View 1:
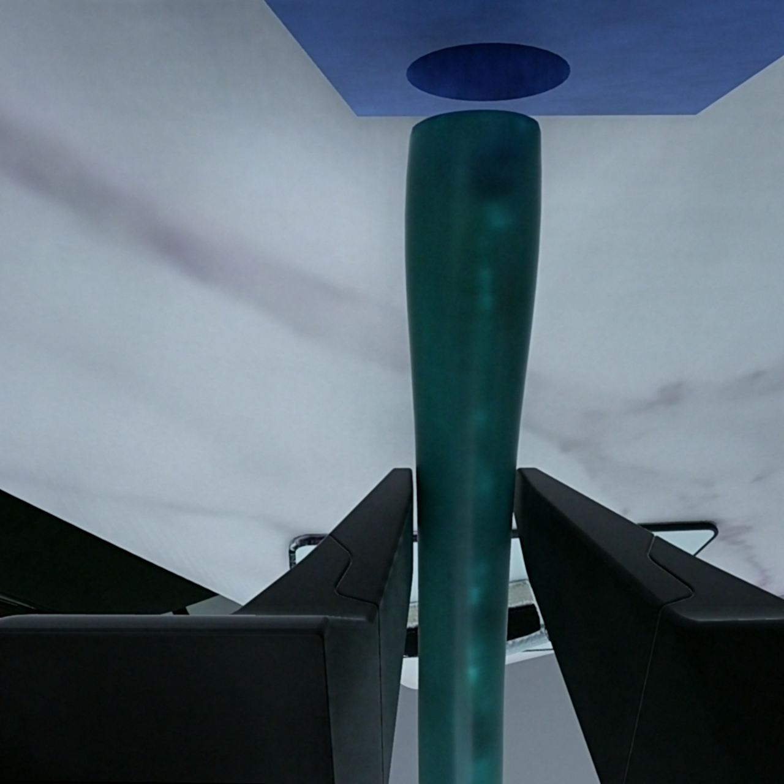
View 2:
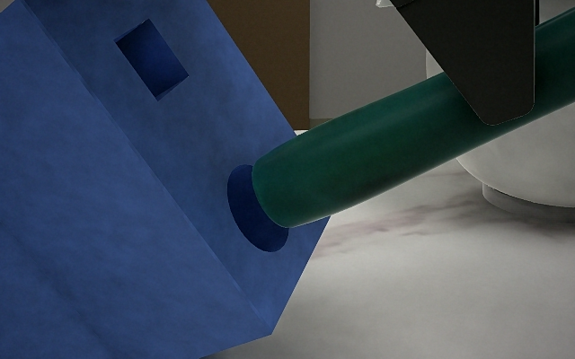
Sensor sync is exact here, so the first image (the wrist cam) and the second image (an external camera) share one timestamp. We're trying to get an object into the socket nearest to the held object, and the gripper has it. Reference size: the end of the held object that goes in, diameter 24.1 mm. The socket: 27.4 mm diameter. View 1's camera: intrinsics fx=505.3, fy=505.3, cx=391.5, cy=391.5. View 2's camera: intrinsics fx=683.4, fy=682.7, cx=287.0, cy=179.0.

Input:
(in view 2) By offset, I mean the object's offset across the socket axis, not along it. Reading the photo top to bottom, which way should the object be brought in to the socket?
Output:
Toward the bottom
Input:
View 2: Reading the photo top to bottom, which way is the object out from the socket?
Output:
Toward the top
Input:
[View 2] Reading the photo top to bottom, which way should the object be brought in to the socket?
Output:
Toward the bottom
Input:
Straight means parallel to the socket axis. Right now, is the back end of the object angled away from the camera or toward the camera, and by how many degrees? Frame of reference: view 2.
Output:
Away from the camera, 3 degrees
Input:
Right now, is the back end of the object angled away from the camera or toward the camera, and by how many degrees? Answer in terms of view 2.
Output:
Away from the camera, 3 degrees
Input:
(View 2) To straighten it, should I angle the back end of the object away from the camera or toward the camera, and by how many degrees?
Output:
Toward the camera, 3 degrees
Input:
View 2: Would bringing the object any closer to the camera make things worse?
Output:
Yes
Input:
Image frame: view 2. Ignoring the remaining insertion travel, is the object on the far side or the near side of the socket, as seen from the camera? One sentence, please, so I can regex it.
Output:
It is on the near side.
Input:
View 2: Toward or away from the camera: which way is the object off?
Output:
Toward the camera
